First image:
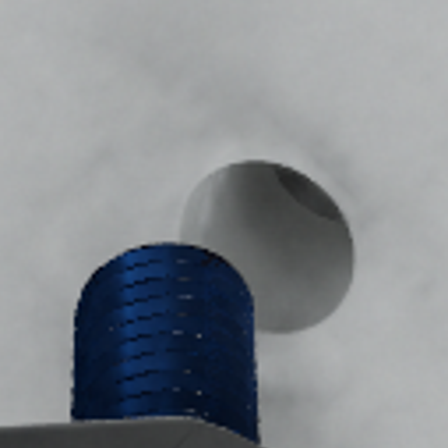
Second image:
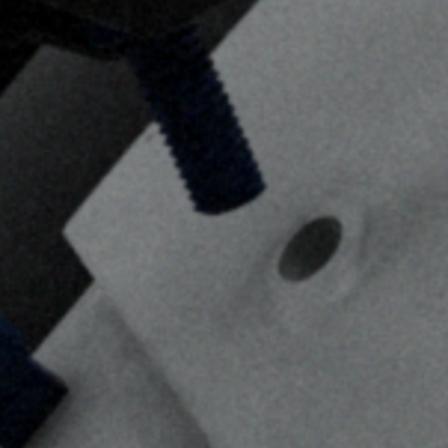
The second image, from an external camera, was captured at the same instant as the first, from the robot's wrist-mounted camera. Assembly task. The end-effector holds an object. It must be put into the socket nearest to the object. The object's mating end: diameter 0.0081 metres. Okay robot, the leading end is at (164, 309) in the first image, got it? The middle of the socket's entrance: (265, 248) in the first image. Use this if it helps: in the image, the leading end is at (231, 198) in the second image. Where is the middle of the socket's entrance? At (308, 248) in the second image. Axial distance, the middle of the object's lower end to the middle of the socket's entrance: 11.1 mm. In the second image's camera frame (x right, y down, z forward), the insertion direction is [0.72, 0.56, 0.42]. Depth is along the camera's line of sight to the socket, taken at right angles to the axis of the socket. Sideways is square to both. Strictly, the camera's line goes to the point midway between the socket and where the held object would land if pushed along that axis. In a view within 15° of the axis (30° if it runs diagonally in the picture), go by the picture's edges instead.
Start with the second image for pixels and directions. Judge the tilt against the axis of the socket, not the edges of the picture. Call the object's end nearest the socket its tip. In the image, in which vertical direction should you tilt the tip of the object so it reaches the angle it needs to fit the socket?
Up
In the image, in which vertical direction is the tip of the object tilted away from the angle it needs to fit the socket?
Down
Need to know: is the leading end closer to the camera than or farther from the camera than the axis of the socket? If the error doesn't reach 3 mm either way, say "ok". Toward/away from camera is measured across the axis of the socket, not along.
ok
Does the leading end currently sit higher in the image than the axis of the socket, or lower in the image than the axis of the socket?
Lower
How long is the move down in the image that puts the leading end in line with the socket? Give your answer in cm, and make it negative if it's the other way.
-0.20
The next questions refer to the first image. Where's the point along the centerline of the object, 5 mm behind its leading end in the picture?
(164, 379)
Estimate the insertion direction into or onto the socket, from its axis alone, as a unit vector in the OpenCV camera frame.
[0.29, -0.30, 0.91]
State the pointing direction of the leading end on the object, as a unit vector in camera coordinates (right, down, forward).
[-0.05, -0.50, 0.86]
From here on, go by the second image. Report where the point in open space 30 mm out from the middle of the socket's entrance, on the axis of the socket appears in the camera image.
(114, 64)
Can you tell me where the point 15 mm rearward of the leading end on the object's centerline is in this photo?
(173, 68)
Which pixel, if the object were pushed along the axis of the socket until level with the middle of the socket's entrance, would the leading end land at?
(295, 260)
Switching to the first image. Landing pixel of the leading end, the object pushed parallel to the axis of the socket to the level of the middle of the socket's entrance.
(241, 215)
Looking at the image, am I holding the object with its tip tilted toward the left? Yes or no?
Yes
